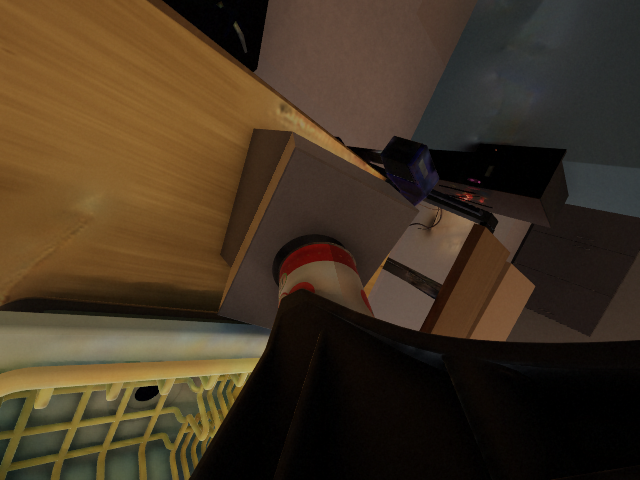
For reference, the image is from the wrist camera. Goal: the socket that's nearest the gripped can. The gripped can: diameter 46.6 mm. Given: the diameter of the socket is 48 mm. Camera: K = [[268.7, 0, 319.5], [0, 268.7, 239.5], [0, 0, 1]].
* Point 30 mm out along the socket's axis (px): [317, 304]
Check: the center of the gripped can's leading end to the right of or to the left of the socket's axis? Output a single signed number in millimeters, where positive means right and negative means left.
2.6
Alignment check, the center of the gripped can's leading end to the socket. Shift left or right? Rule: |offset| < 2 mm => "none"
Left
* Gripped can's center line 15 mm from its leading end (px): [321, 293]
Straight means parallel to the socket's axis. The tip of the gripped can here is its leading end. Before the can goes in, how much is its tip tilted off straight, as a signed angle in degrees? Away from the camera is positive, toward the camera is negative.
-4°
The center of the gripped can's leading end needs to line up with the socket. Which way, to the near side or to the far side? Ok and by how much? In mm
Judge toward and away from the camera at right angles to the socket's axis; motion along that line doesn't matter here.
Near side, 0.6 mm
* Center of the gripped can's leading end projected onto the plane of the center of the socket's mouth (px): [317, 269]
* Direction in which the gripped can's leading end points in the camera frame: [-0.12, -0.54, 0.83]
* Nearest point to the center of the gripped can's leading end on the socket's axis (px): [313, 274]
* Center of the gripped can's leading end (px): [318, 274]
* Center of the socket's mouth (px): [312, 269]
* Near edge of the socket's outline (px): [306, 234]
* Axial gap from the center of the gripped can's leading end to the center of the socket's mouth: 5.2 mm
